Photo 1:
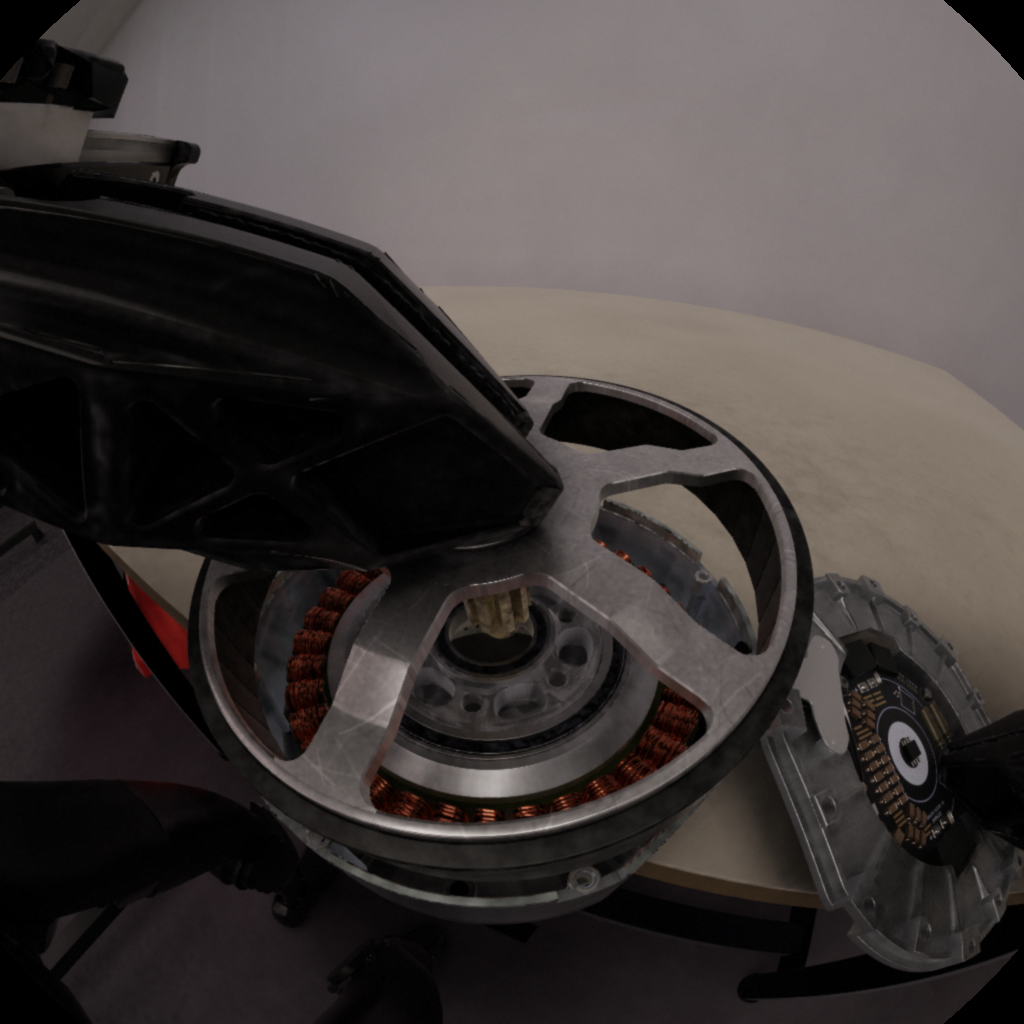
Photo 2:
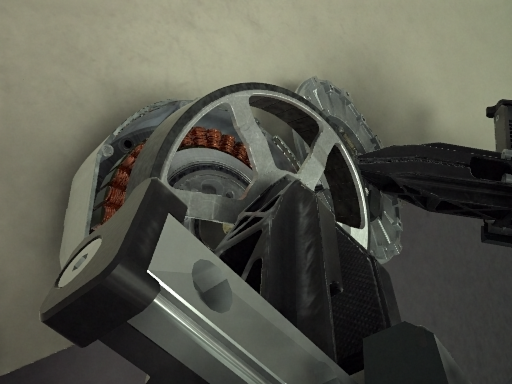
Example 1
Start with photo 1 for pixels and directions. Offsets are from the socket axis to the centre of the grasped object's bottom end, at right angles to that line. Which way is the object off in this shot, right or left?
It's off to the right.

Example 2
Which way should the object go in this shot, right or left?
It should go left.

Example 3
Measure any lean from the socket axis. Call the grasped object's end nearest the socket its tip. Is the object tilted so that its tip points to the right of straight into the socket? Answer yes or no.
yes

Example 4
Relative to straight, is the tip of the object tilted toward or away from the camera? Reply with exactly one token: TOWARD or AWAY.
AWAY

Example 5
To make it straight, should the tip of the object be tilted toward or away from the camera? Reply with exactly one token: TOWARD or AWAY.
TOWARD

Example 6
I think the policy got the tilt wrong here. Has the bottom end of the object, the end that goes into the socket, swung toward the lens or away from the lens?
away

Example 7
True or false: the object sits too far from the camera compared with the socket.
False

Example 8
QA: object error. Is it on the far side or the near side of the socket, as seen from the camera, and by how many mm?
Near side, 1.5 mm

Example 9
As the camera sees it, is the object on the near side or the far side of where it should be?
the near side
